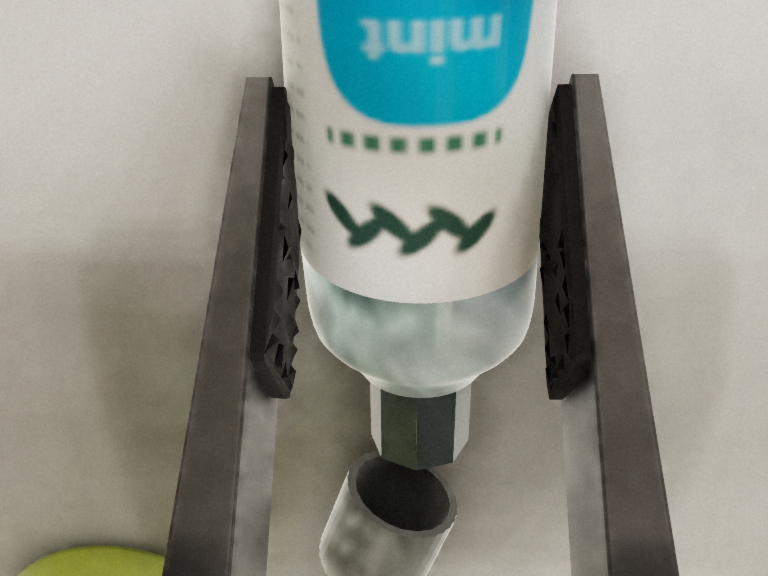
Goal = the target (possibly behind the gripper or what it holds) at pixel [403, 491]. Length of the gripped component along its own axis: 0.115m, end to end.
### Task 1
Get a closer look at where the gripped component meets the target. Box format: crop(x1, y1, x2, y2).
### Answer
crop(230, 106, 700, 576)
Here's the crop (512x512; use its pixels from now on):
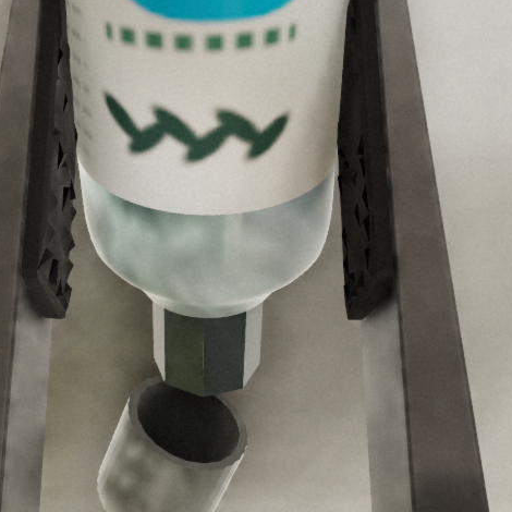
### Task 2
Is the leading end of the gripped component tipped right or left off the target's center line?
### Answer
right
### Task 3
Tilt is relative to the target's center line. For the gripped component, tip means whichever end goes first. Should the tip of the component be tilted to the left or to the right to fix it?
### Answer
The tip should be tilted to the left.
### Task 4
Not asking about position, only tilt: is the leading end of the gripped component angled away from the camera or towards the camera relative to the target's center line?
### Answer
away
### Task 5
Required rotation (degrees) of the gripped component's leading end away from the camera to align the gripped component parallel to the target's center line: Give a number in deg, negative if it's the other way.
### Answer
-6
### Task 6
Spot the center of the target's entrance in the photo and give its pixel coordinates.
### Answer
(188, 420)
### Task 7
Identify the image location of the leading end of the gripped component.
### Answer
(206, 360)
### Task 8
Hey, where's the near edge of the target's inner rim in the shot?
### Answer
(172, 455)
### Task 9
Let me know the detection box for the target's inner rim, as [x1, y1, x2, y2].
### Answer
[137, 381, 239, 463]
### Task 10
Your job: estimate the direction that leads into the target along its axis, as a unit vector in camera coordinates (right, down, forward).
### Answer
[-0.31, 0.82, 0.48]
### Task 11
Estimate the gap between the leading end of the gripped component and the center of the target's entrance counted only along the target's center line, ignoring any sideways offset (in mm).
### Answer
14.9 mm
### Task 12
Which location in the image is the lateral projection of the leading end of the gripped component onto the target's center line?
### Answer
(214, 364)
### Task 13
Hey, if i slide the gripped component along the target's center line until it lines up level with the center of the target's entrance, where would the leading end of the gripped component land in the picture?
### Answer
(180, 416)
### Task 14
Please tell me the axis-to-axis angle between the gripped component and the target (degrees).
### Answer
20°
